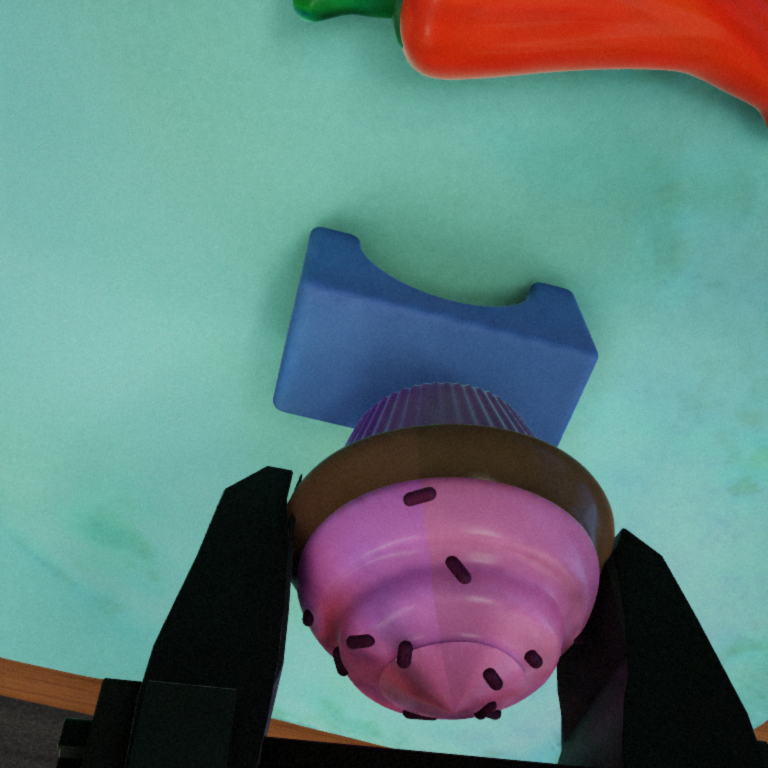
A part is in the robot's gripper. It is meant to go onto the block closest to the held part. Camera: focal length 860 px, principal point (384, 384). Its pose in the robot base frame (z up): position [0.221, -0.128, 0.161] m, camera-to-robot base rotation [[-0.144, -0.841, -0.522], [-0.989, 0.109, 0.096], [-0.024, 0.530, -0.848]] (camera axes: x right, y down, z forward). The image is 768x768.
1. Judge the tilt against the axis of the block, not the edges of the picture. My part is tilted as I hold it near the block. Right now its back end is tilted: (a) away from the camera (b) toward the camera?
a
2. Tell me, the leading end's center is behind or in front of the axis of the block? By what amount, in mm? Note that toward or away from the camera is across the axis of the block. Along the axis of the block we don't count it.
0 mm
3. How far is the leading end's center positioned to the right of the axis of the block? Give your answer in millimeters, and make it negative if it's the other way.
0
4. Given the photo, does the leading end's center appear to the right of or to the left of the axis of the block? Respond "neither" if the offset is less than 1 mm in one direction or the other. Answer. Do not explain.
neither
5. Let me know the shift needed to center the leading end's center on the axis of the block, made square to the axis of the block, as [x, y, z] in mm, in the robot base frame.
[0.3, 0.4, 0.0]
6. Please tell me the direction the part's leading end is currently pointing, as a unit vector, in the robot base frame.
[0.14, -0.01, -0.99]
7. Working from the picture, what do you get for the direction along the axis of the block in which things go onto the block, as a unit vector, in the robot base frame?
[0.00, 0.00, -1.00]
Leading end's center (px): (439, 444)
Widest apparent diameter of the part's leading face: 176 px
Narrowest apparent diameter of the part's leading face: 126 px
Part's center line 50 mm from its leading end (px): (454, 708)
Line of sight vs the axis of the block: 32°
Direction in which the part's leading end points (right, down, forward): [0.01, -0.65, 0.76]
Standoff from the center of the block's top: 19 mm
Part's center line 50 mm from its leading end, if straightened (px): (451, 675)
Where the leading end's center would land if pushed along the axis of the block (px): (436, 387)
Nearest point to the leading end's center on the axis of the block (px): (436, 442)
